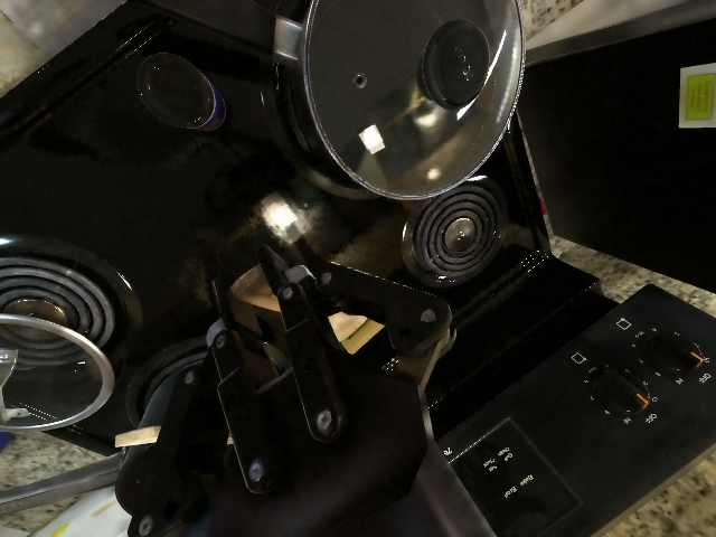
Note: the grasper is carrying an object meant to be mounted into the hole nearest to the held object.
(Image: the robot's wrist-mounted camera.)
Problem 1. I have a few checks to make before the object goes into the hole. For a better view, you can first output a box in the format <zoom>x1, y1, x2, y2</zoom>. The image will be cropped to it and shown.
<zoom>270, 230, 400, 360</zoom>
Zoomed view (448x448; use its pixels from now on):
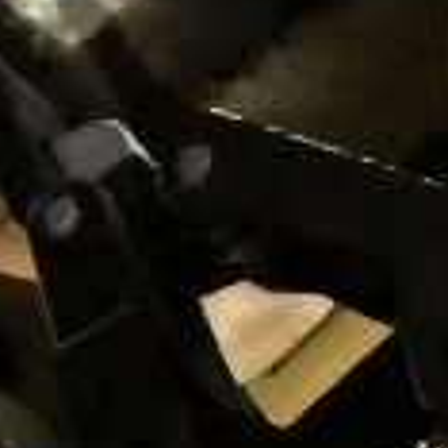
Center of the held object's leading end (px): [293, 338]
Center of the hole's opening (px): [305, 331]
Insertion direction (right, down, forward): [0.32, 0.42, 0.85]
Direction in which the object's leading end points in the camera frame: [0.20, 0.29, 0.94]
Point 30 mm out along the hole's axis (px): [282, 313]
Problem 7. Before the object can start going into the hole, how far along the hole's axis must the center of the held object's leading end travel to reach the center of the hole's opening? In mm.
Hard to tell from this far: roughly 0 to 38 mm. A closer look would help.
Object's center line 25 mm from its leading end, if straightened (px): [273, 323]
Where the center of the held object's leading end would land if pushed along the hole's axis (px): [299, 342]
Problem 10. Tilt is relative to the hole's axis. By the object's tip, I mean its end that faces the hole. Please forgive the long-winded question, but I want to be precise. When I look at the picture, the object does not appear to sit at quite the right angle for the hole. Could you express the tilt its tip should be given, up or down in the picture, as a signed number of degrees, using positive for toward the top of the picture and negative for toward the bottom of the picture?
-9°
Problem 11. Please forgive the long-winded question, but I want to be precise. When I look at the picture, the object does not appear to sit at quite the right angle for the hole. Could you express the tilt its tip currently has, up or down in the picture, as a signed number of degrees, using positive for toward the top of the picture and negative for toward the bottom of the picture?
+9°
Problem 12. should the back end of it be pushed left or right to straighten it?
left
